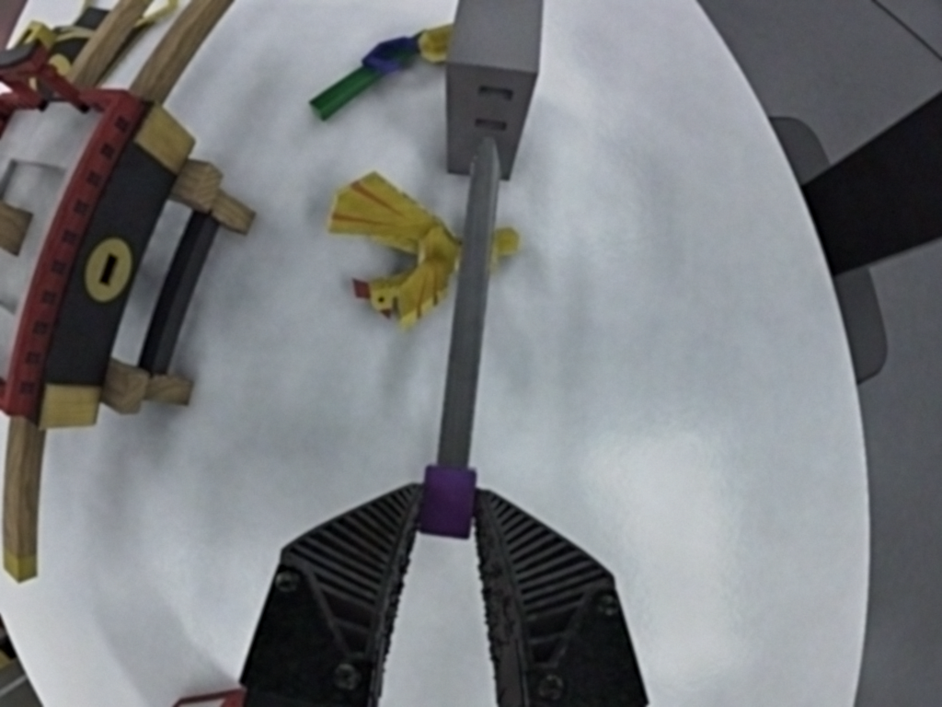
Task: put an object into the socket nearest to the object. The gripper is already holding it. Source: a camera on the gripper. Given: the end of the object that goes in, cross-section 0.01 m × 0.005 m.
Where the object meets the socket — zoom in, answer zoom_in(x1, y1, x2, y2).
zoom_in(410, 100, 550, 240)
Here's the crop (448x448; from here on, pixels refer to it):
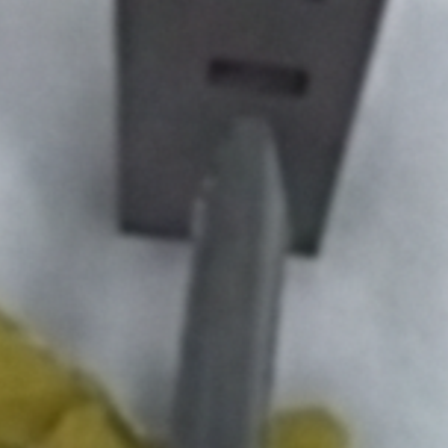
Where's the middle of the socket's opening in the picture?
(257, 78)
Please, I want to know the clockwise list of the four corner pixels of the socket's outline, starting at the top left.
(209, 56), (310, 69), (304, 99), (206, 86)
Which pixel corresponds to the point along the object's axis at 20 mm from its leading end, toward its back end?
(237, 273)
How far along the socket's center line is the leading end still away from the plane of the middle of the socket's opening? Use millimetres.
4 mm
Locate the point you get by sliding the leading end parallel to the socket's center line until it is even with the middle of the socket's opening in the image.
(258, 97)
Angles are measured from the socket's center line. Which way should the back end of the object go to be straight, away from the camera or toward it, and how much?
Away from the camera, 3 degrees.
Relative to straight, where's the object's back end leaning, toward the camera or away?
It's leaning toward the camera.
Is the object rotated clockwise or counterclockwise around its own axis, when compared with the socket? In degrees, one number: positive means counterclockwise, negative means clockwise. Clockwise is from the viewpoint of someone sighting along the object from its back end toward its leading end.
5
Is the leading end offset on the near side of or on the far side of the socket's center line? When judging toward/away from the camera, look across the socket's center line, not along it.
Far side
